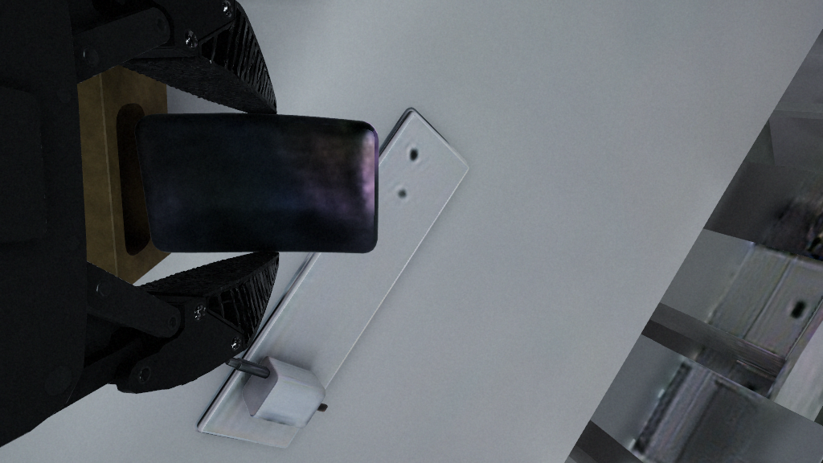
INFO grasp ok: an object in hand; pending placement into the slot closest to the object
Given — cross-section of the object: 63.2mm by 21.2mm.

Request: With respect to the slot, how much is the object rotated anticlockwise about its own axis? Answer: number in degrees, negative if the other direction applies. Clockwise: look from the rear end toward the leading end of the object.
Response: -1

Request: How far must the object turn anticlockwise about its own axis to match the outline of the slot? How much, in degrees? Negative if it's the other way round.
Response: +1

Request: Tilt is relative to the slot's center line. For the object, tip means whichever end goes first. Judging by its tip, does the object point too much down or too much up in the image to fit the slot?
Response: down

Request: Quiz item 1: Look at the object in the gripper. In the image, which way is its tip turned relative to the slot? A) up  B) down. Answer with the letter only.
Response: B

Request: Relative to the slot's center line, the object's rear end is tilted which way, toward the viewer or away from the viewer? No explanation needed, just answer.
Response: toward

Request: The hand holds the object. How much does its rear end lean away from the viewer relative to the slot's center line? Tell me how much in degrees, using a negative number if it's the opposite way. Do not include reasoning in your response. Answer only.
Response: -4

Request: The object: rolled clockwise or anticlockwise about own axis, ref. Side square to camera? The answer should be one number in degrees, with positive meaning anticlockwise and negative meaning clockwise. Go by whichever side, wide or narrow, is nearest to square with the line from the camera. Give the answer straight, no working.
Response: +10

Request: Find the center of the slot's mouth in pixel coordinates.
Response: (135, 180)

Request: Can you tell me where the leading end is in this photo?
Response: (146, 182)

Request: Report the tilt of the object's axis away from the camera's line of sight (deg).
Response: 62°

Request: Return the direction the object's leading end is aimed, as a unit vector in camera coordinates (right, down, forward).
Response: [-1.00, -0.02, -0.07]

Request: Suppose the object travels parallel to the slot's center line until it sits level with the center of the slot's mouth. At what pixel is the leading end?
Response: (135, 181)

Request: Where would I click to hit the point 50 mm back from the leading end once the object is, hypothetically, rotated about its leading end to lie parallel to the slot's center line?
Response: (261, 192)
